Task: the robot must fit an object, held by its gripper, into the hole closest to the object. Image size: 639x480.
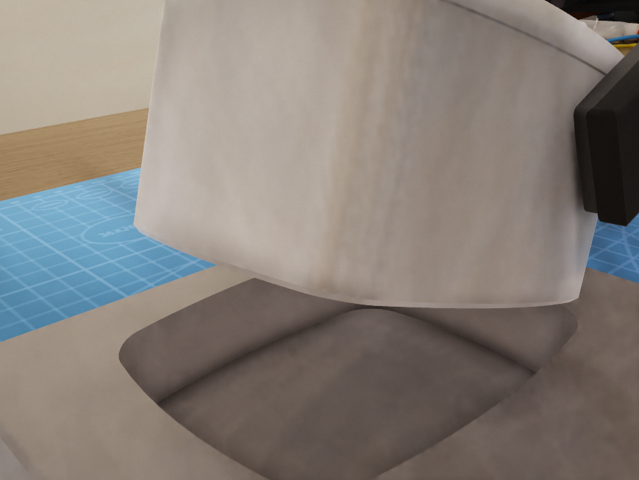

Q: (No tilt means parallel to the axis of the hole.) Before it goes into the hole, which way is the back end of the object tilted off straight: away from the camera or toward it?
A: The back end is tilted 17° away from the camera.

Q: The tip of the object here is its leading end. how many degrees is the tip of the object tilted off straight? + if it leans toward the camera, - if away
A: +17°

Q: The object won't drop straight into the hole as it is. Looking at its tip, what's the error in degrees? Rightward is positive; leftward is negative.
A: -9°

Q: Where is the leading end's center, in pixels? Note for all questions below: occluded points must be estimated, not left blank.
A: (362, 265)

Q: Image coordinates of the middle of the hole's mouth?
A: (353, 331)

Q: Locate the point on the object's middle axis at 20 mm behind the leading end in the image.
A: (382, 159)

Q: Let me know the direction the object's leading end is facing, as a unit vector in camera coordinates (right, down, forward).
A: [-0.18, 0.98, 0.06]

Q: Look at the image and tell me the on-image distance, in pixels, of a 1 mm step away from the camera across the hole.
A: 2.6

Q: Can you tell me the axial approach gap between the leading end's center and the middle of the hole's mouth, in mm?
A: 14

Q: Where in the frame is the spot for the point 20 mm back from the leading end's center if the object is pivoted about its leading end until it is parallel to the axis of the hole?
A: (365, 162)

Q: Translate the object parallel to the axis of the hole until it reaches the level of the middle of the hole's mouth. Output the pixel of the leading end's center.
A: (361, 329)
